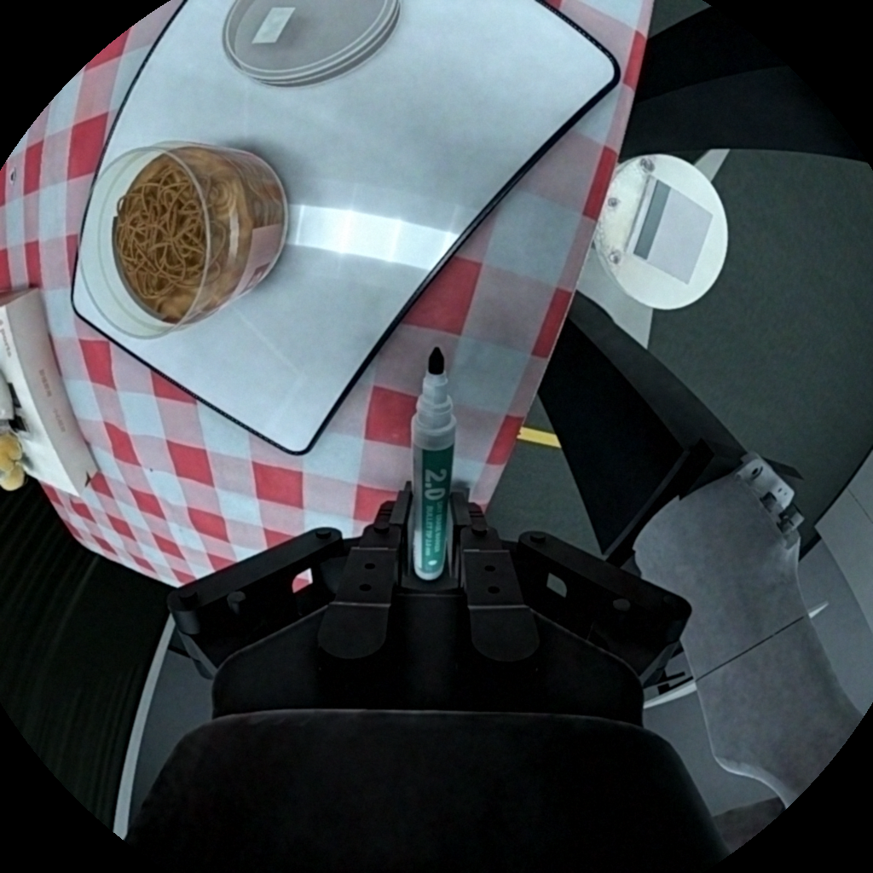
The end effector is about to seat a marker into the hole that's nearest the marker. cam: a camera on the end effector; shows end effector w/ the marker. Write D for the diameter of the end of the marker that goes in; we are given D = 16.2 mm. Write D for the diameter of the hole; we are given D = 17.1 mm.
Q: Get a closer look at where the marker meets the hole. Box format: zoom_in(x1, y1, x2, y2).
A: zoom_in(390, 490, 500, 600)
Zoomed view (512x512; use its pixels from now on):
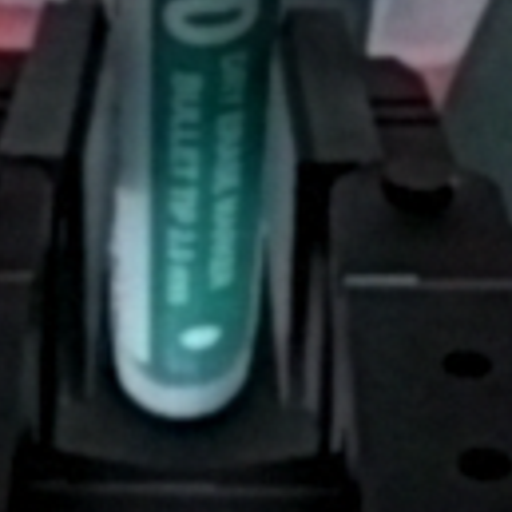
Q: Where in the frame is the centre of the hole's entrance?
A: (168, 343)
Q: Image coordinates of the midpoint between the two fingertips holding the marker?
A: (192, 128)
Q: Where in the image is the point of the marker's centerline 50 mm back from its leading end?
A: (191, 94)
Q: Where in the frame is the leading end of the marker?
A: (182, 366)
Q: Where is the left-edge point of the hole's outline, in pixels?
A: (98, 341)
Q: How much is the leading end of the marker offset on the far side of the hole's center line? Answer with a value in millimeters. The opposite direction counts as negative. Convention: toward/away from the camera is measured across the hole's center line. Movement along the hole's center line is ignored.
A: -4.7
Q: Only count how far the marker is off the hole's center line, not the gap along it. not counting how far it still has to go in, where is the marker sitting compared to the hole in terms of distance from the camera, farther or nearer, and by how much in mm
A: nearer, 4.7 mm
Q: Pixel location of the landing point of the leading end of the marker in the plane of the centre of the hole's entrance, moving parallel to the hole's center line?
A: (181, 376)
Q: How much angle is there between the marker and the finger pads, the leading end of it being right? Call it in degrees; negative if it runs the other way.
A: -1
